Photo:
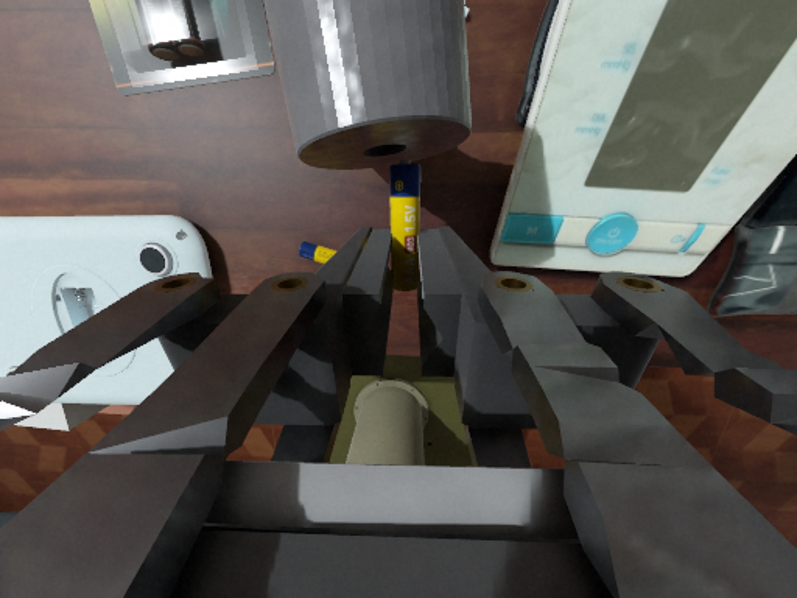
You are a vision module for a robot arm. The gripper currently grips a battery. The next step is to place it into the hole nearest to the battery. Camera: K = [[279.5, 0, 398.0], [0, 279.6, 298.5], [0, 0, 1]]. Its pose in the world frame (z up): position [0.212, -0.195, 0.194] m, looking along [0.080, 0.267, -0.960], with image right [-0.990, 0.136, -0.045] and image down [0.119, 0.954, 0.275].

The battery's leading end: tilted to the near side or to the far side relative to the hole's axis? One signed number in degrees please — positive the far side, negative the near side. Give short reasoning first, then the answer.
If it were straight, the battery would be seen about 79° from end-on
It's seen about 86° from end-on
Its tail end leans 86 - 79 = 7° to the far side, so its leading end points to the near side
Answer: -7
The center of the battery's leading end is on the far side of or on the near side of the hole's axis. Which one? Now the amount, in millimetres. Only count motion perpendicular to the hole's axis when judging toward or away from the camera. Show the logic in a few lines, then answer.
Leading end at (405, 160), hole at (384, 150)
Gap along the axis ≈ 2.9 mm
Pushed straight in, it lands at (403, 150)
Its miss has a component of 2.6 px to the far side
Scale that way ≈ 0.76 px/mm
Offset = 2.6 / 0.76 = 3.4 mm
Answer: 3.4 mm to the far side
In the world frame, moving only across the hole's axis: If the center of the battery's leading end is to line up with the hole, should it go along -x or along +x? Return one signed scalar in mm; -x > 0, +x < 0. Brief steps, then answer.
Move right ≈ -6.0 mm, along [-1.00, 0.00, -0.03]
Move to the far side ≈ -3.4 mm, along [0.03, 0.00, -1.00]
x: -6.0 × -1.0 + -3.4 × 0.03 = 5.9 mm
Answer: -5.9
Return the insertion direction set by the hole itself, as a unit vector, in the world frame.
[0.00, -1.00, 0.00]
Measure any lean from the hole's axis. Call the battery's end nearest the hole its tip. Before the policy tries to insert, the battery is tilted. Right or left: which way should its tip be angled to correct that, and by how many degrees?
Left, 7 degrees
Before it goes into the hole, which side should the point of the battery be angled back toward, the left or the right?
It should be angled back toward the left.
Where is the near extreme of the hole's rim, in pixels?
(383, 144)
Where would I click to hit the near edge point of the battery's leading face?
(405, 158)
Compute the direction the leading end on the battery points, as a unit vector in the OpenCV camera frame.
[-0.01, -0.93, -0.38]
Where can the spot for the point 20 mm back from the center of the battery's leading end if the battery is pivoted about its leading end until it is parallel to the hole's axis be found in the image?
(412, 223)
